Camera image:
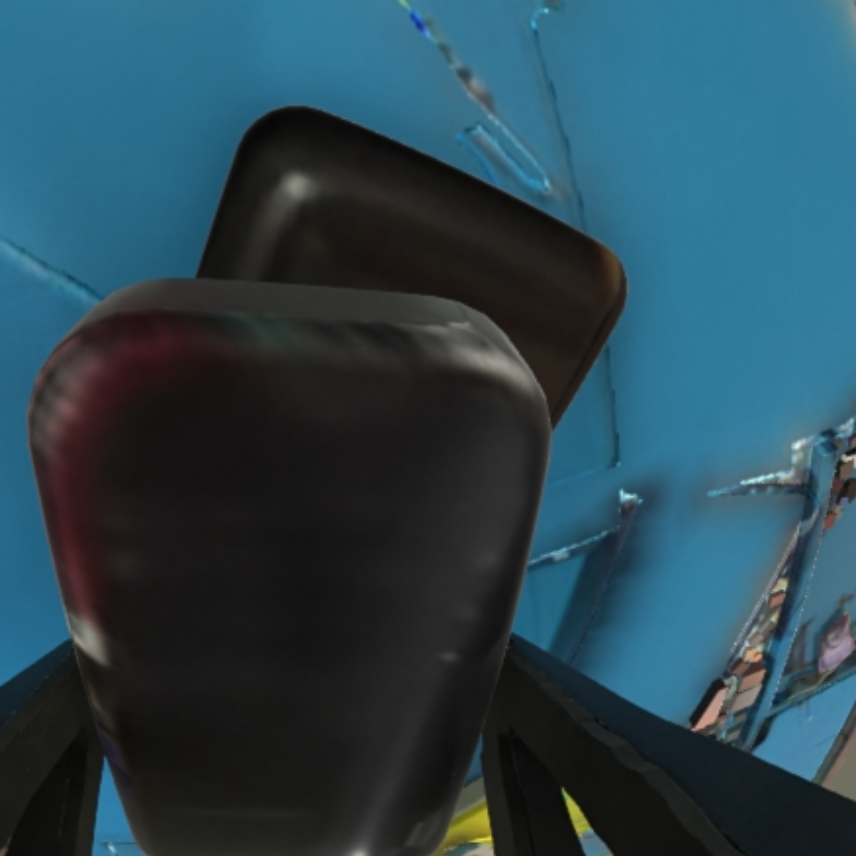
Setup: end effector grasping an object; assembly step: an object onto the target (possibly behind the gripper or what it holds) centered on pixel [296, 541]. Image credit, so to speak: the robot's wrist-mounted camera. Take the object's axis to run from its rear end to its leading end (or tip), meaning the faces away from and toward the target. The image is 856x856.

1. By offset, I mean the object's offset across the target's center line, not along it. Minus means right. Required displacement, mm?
1 mm
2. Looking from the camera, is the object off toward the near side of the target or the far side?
Far side
